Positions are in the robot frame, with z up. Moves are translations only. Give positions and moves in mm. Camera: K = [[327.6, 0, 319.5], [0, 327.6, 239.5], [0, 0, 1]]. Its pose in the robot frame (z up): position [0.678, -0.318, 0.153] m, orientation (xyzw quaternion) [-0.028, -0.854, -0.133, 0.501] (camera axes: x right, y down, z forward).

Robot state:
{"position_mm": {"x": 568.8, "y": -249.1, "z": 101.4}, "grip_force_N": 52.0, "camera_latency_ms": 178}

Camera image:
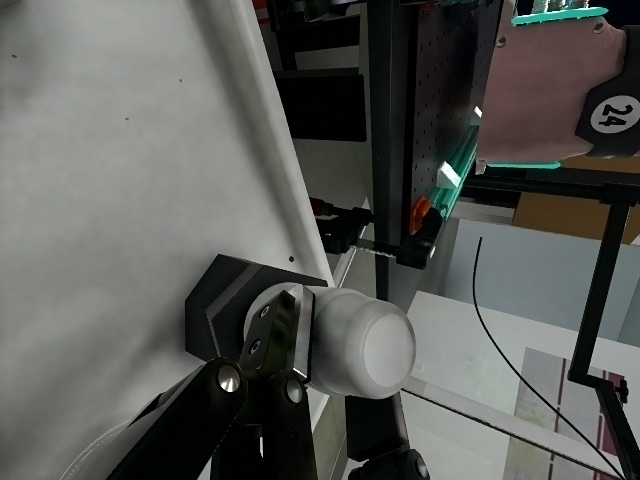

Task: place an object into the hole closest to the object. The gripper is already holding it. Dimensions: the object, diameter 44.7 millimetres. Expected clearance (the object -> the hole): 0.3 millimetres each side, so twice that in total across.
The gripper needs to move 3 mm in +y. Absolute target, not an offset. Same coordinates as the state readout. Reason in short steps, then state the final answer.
Now at {"x": 568.8, "y": -249.1, "z": 101.4}
Move by {"x": 0.0, "y": 3.0, "z": 0.0}
x: 568.8 + 0.0 = 568.8
y: -249.1 + 3.0 = -246.1
z: 101.4 + 0.0 = 101.4
Answer: {"x": 568.8, "y": -246.1, "z": 101.4}
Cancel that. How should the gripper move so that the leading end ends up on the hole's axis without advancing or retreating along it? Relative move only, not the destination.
{"x": 1.5, "y": 2.7, "z": 0.0}
